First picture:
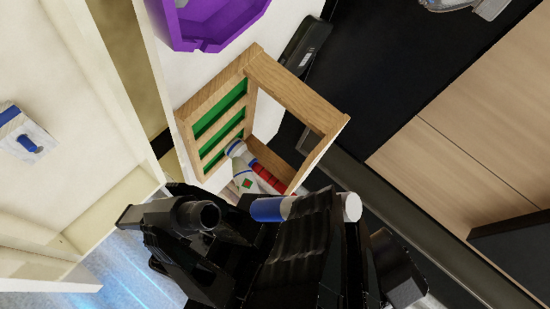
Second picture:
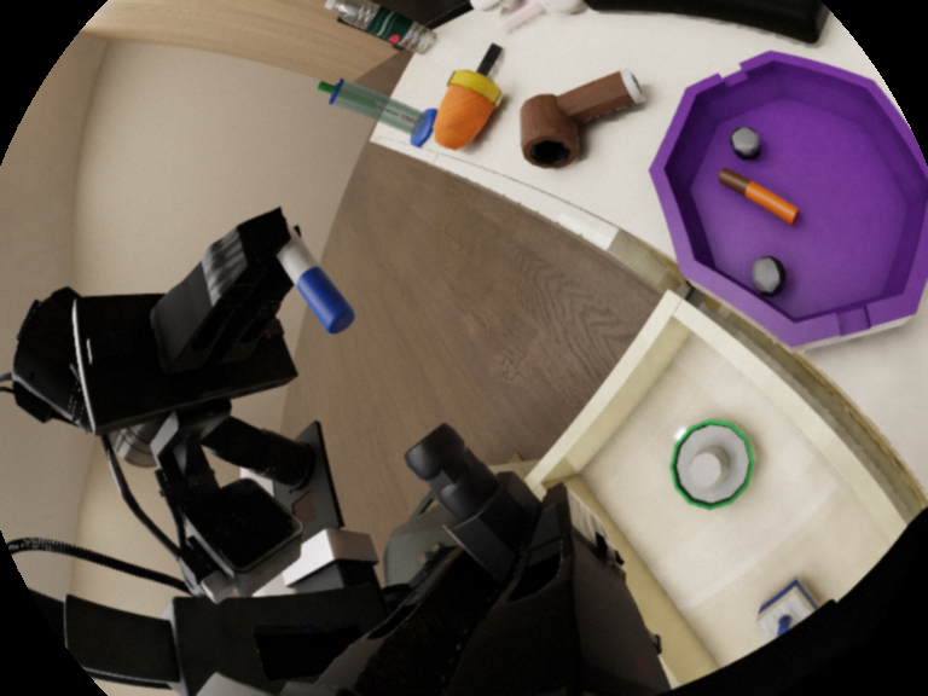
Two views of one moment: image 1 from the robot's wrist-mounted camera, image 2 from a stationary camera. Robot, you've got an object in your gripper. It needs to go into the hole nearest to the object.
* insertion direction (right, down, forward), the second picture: [0.64, 0.76, -0.12]
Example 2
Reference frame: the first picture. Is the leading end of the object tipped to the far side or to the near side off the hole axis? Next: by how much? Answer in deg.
far side, 1°
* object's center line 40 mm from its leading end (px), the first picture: [343, 207]
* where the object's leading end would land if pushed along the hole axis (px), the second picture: [429, 434]
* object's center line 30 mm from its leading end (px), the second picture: [289, 248]
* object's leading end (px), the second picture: [342, 324]
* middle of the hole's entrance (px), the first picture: [210, 215]
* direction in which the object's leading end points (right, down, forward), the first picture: [-0.68, 0.14, 0.72]
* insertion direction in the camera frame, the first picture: [-0.70, 0.14, 0.70]
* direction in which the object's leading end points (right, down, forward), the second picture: [0.65, 0.75, -0.14]
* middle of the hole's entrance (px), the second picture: [424, 438]
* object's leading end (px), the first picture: [257, 210]
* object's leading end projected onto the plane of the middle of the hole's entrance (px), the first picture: [206, 211]
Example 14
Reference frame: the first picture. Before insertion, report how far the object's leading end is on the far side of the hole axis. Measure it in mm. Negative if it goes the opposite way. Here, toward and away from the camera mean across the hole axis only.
-2.0
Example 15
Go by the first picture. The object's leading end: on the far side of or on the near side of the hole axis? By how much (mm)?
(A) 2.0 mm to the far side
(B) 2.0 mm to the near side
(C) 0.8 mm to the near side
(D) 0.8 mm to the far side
B
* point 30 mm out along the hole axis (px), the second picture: [346, 340]
